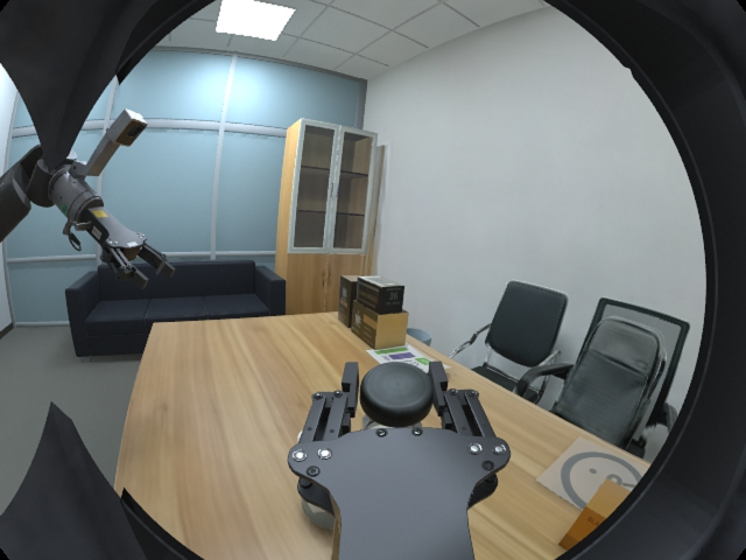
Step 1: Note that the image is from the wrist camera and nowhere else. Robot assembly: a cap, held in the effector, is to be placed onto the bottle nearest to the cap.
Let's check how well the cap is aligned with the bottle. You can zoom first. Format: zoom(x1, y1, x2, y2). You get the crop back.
zoom(320, 360, 440, 480)
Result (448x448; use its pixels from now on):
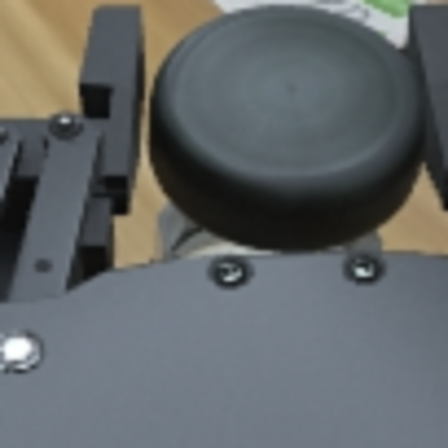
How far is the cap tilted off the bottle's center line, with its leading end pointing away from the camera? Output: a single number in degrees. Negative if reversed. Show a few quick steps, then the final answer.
If it were straight, the cap would be seen about 58° from end-on
It's seen about 41° from end-on
Its rear end leans 58 - 41 = 17° toward the camera, so its leading end points away from the camera
Answer: 17
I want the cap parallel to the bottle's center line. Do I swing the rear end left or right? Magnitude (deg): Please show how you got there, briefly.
Leading end at (285, 145)
10 mm back along its center line: (290, 101)
If it were straight, that would be at (292, 89)
The difference has a component of 1.1 px left
At about 6.82 px/mm, that's 1.1 / 6.82 = 0.2 mm
Its rear end leans asin(0.2 / 10) = 1° that way, so its leading end points right
Answer: Right, 1°
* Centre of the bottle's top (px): (270, 231)
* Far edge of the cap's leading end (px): (297, 52)
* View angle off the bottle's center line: 54°
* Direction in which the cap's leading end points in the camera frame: [-0.03, 0.88, 0.47]
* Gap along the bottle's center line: 16.2 mm
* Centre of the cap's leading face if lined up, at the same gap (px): (283, 147)
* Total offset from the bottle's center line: 0.6 mm
